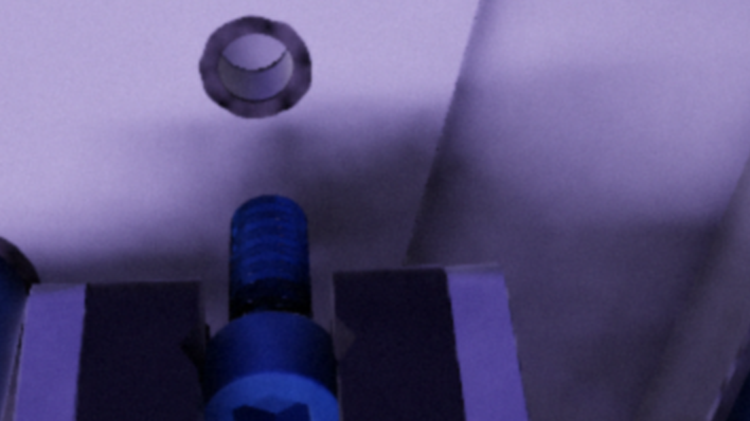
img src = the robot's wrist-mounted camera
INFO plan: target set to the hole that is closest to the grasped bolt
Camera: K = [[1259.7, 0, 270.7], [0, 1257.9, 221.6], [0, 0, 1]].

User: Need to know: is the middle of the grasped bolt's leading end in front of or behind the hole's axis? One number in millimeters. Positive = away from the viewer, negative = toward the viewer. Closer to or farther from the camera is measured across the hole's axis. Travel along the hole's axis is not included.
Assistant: +7
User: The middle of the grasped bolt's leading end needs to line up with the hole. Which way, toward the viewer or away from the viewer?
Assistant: Toward
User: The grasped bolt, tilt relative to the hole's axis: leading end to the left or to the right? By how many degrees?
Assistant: 2° right
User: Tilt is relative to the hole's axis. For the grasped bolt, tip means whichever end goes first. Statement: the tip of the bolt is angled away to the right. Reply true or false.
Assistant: true
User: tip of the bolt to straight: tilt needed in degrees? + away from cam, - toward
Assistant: +7°
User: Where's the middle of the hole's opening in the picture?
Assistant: (255, 68)
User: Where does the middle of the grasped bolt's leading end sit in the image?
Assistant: (268, 221)
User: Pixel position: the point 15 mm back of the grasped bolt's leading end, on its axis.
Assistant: (270, 320)
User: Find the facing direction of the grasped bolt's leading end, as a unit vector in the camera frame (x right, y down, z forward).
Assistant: [-0.02, -0.62, 0.78]
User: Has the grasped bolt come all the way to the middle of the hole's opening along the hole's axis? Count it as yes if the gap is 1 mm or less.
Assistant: No
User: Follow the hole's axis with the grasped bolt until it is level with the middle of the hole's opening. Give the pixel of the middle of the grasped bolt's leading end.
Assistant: (259, 120)
